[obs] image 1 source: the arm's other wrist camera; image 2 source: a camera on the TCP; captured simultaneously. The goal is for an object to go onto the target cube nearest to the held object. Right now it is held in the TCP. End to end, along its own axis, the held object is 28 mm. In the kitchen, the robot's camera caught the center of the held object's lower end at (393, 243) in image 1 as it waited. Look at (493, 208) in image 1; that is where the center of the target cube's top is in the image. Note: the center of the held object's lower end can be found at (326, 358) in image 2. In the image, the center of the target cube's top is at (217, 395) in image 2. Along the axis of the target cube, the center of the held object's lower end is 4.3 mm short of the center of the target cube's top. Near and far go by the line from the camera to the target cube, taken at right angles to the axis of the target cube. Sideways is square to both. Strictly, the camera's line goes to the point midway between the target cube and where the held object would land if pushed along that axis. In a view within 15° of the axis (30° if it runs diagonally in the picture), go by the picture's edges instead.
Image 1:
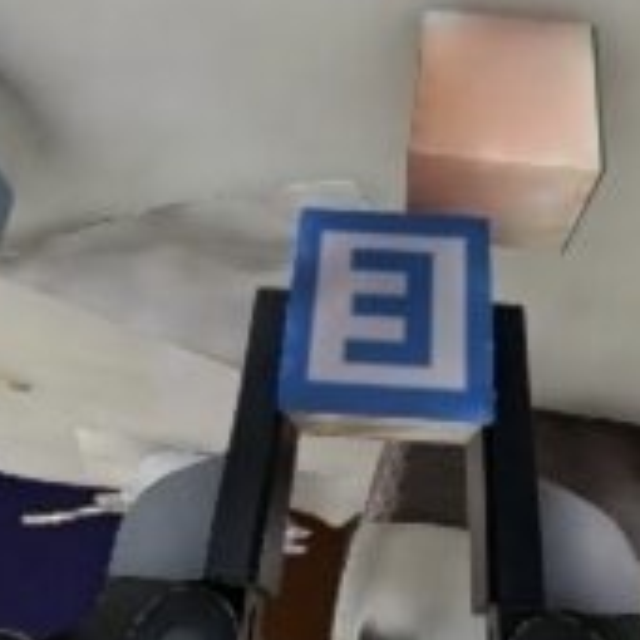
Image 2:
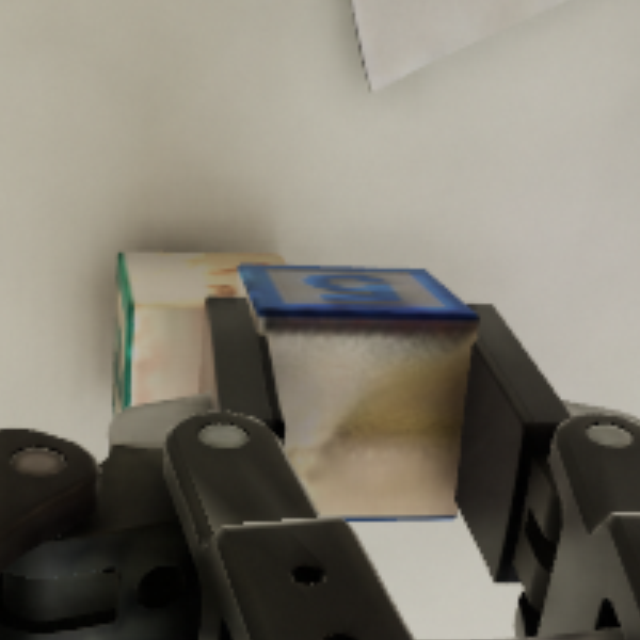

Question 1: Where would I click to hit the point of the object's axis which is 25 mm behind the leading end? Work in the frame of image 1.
(385, 404)
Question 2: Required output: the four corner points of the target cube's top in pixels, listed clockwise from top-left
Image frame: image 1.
(406, 150), (608, 171), (565, 256), (401, 237)
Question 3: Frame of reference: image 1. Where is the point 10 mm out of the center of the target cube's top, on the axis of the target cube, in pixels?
(491, 267)
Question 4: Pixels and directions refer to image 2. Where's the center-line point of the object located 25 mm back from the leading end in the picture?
(357, 412)
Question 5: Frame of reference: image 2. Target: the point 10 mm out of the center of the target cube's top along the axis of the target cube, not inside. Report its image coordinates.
(226, 422)
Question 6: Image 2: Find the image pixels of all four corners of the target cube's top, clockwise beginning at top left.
(126, 305), (317, 307), (301, 477), (120, 478)
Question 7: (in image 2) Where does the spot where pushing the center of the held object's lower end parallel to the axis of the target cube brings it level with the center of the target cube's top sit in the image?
(320, 348)
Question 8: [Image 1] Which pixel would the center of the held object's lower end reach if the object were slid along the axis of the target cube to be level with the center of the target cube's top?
(396, 219)
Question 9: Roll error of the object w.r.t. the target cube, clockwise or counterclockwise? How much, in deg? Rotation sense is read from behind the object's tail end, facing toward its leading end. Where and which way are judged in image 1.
0 degrees
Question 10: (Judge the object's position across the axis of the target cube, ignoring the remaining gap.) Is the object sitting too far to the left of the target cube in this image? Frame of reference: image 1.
Yes
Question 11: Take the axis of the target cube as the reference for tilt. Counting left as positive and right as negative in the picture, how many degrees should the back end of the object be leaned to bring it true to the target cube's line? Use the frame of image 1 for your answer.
3°
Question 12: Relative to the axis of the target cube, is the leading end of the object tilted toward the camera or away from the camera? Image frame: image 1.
toward
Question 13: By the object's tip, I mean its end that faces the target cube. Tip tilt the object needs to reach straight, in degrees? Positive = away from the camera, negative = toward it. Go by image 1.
+6°
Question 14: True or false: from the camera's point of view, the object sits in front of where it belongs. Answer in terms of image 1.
False
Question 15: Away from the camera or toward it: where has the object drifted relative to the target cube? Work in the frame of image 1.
Away from it
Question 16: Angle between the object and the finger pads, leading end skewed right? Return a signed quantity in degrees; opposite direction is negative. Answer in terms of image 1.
0
